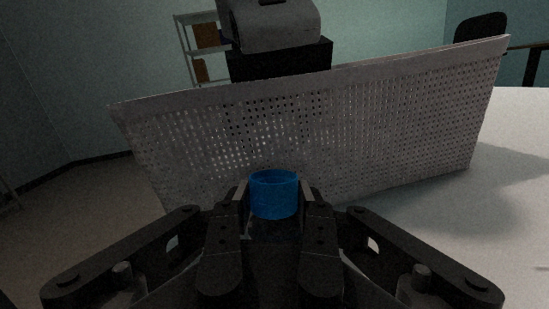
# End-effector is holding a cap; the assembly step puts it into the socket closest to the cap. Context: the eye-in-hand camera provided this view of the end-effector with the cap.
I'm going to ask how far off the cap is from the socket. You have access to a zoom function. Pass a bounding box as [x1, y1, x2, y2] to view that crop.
[240, 140, 370, 270]
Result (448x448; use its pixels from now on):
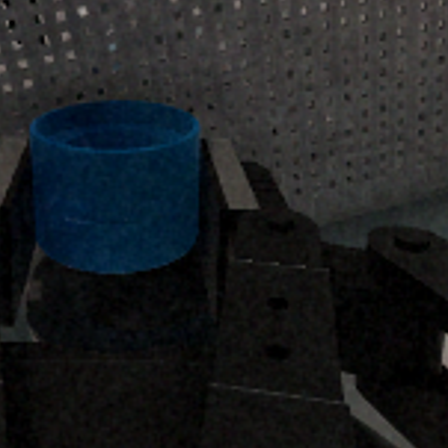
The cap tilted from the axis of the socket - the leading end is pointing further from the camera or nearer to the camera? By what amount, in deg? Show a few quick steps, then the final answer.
If it were straight, the cap would be seen about 55° from end-on
It's seen about 64° from end-on
Its top leans 64 - 55 = 9° further from the camera, so its leading end points nearer to the camera
=> 9° nearer
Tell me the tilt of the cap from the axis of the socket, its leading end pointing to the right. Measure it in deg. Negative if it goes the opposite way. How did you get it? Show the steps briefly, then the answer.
Leading end at (117, 236)
20 mm back along its center line: (116, 144)
If it were straight, that would be at (100, 152)
The difference has a component of 16.5 px to the right
At about 5.08 px/mm, that's 16.5 / 5.08 = 3.2 mm
Its top leans asin(3.2 / 20) = 9° that way, so its leading end points to the left
=> -9
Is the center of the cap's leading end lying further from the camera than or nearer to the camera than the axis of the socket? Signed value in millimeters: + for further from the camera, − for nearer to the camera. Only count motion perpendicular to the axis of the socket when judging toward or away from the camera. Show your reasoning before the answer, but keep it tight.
Leading end at (117, 236), socket at (153, 272)
Gap along the axis ≈ 13.3 mm
Pushed straight in, it lands at (128, 289)
Its miss has a component of 10.9 px nearer to the camera
Scale that way ≈ 3.01 px/mm
Offset = 10.9 / 3.01 = 3.6 mm
=> -3.6
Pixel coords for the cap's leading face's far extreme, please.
(111, 204)
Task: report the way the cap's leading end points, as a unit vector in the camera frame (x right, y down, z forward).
[0.02, 0.98, 0.20]
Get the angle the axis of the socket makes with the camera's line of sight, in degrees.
52
